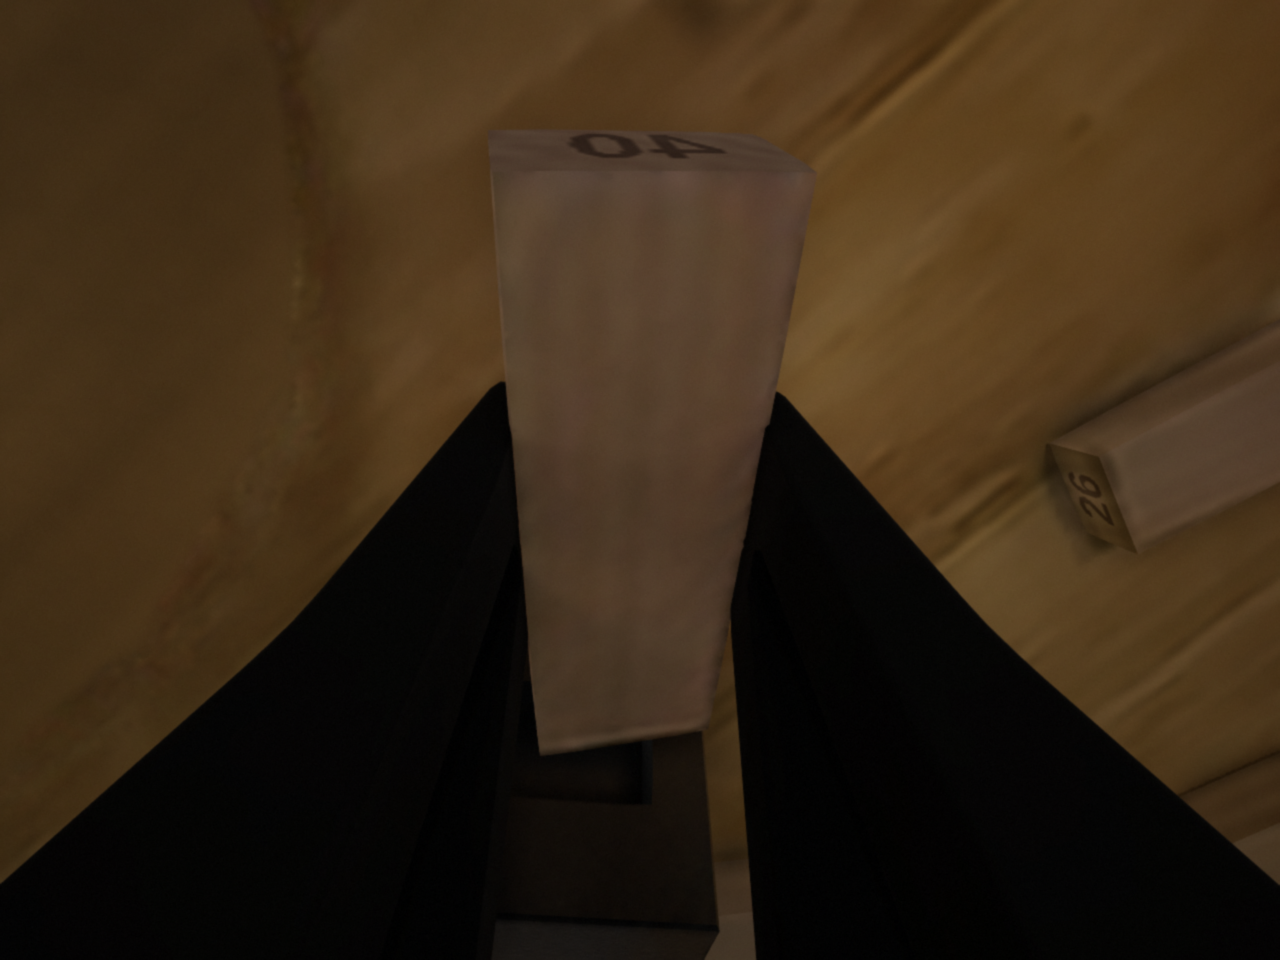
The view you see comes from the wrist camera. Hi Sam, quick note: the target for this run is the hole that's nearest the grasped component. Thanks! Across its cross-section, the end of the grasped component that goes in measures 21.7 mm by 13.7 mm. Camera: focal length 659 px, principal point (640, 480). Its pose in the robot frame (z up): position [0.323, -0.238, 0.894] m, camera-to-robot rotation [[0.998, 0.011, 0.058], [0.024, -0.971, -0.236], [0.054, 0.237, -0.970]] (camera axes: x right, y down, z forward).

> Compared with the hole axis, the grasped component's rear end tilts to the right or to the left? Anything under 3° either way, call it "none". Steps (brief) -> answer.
Leading end at (617, 698)
50 mm back along its center line: (632, 353)
If it were straight, that would be at (684, 357)
The difference has a component of 51.9 px to the left
At about 11.57 px/mm, that's 51.9 / 11.57 = 4.5 mm
Its rear end leans asin(4.5 / 50) = 5° that way, so its leading end points to the right
Answer: left
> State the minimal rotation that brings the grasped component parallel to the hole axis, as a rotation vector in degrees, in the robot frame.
[0, 2, -5]
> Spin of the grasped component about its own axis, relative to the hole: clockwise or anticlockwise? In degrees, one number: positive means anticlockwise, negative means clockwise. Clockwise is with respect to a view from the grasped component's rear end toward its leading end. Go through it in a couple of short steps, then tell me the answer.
Across its leading end, its midline runs from (535, 710) to (695, 686)
Matched to the hole, that would run from (535, 695) to (697, 700)
So it's rolled about 11° anticlockwise
Answer: 11
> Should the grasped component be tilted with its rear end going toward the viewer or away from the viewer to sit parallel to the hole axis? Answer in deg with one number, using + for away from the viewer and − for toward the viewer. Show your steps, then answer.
If it were straight, the grasped component would be seen about 35° from end-on
It's seen about 34° from end-on
Its rear end leans 35 - 34 = 1° toward the viewer, so its leading end points away from the viewer
Answer: 1
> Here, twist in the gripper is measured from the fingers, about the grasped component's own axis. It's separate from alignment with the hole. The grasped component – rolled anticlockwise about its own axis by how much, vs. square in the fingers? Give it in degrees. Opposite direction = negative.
10
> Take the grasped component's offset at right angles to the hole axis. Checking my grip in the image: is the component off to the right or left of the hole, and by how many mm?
Right, 6.4 mm
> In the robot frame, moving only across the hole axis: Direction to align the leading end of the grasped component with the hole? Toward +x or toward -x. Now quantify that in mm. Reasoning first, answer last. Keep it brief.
Move to the right ≈ -6.4 mm, along [0.99, -0.13, 0.07]
Move away from the viewer ≈ 1.6 mm, along [0.12, 0.39, -0.91]
x: -6.4 × 0.99 + 1.6 × 0.12 = -6.1 mm
Answer: 6.1 mm -x
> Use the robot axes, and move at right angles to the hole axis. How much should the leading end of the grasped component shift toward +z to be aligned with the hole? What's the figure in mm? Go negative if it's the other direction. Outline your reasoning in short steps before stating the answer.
Move to the right ≈ -6.4 mm, along [0.99, -0.13, 0.07]
Move away from the viewer ≈ 1.6 mm, along [0.12, 0.39, -0.91]
z: -6.4 × 0.07 + 1.6 × -0.91 = -1.9 mm
Answer: -1.9
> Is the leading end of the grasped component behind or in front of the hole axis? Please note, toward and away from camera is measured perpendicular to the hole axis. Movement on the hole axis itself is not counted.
in front
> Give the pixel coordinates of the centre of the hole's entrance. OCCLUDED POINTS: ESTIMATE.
(563, 737)
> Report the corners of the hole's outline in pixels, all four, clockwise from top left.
(485, 677), (651, 691), (653, 806), (459, 792)
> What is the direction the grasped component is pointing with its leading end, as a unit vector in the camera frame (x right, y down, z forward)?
[-0.05, 0.79, 0.61]
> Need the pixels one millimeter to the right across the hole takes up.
6.8
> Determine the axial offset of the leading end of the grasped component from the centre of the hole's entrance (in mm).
13.9
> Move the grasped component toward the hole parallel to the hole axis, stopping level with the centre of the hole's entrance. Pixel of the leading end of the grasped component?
(605, 754)
